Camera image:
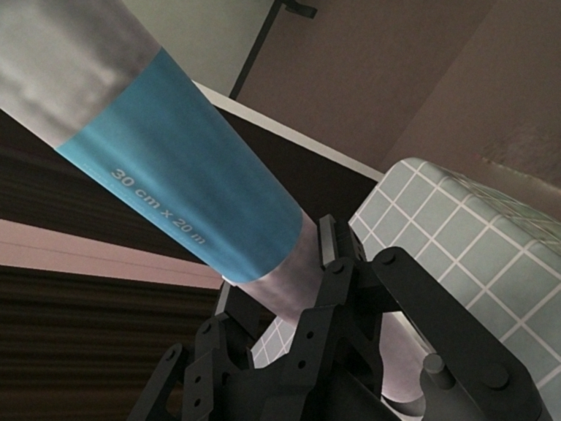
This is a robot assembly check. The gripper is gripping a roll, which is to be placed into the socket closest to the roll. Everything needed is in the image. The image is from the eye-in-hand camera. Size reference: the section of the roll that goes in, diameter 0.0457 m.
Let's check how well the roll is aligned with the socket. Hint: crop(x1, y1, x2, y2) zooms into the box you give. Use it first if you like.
crop(270, 181, 510, 421)
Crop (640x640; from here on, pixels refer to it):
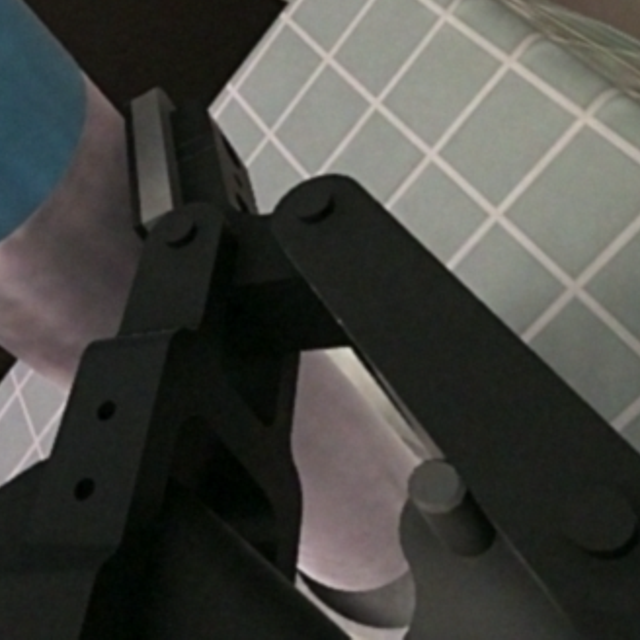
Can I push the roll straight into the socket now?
No. Tilt the roll's back end 15° to the right and 7° toward the bottom of the picture, pivoting on its leading end. Shift the roll 4.5 mm to the right and 3.8 mm toward the bottom of the picture. Then slide it straight in.
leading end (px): (350,503)
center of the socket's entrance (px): (372,528)
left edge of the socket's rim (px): (283,534)
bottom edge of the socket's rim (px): (392,629)
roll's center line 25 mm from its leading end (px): (317,472)
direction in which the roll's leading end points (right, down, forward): [0.56, 0.60, 0.58]
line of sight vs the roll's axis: 25°
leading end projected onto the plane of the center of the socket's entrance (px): (353,515)
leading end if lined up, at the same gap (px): (369,516)
